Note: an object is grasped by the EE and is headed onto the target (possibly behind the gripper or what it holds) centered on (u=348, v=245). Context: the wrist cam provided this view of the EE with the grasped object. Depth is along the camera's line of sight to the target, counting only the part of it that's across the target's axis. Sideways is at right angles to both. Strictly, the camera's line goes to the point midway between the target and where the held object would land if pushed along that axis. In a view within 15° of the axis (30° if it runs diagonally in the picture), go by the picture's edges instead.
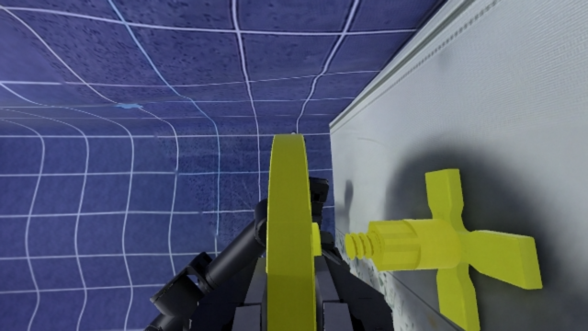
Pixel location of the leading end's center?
(318, 247)
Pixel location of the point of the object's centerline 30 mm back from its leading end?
(283, 248)
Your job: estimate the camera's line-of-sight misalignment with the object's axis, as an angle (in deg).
84°
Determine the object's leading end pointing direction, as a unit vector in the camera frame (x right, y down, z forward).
[1.00, -0.02, 0.02]
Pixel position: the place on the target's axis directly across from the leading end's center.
(318, 246)
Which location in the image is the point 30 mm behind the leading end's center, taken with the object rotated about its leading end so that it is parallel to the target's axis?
(283, 248)
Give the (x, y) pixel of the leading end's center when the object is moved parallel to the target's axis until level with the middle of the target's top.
(347, 246)
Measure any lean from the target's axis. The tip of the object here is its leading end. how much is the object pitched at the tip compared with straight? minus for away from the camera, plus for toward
+3°
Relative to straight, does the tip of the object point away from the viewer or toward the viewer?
toward
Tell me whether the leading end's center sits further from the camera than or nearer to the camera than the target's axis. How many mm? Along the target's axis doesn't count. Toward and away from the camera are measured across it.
Unclear from this view: probably between 0.0 mm and 13.0 mm further. A closer look or another angle would help.
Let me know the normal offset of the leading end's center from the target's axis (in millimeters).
2.6 mm
